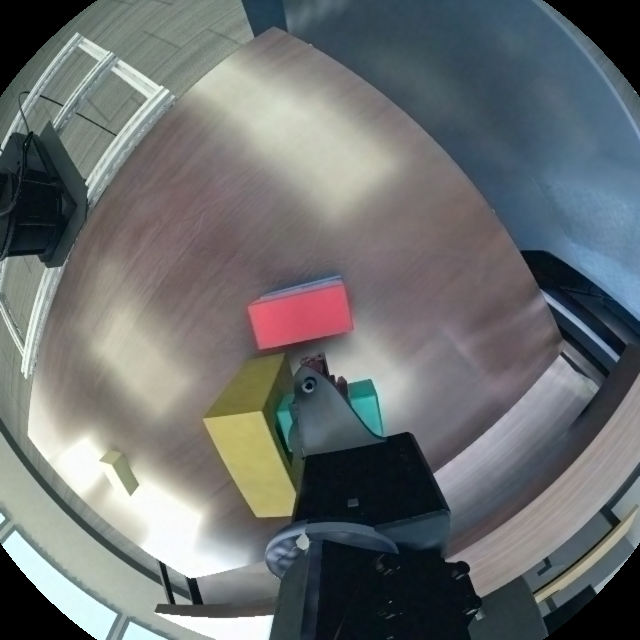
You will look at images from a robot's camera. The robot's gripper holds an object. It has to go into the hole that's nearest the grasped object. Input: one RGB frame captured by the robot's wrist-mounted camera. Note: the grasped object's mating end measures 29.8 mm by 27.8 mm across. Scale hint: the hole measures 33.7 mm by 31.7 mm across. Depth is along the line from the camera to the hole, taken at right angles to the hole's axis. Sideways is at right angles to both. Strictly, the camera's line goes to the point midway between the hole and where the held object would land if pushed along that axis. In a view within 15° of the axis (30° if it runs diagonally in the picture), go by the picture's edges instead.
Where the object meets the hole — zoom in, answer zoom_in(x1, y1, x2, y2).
zoom_in(230, 370, 390, 530)
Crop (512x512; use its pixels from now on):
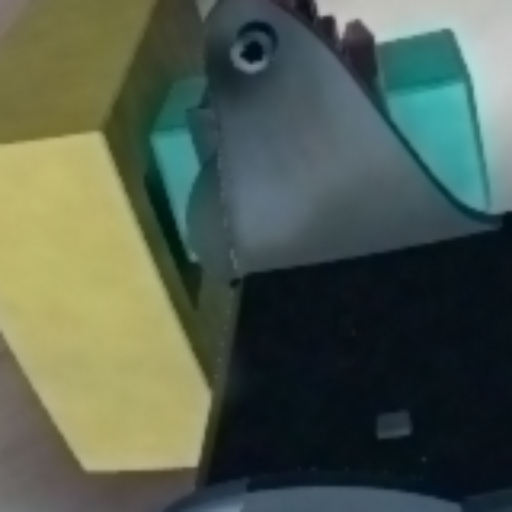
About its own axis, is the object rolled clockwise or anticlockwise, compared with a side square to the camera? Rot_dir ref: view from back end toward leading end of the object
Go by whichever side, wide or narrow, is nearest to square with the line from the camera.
anticlockwise
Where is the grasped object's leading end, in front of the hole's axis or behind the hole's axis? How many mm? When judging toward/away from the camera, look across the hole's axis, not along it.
Unclear from this view: somewhere between 6.0 mm in front and 4.0 mm behind. A closer look or another angle would help.
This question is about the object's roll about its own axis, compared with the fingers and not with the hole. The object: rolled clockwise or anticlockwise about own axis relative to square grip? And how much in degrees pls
1° clockwise
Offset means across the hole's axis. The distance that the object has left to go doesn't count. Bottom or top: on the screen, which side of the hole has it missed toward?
top
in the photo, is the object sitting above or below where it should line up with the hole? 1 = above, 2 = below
1
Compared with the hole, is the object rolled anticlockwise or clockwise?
clockwise
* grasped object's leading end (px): [179, 168]
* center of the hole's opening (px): [180, 204]
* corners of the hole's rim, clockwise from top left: [168, 97], [211, 221], [196, 315], [142, 182]
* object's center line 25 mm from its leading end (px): [300, 149]
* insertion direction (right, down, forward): [-0.97, 0.23, 0.07]
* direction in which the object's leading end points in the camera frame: [-0.97, 0.21, 0.08]
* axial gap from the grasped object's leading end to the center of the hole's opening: 1.0 mm
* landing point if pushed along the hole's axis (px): [174, 169]
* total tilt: 1°
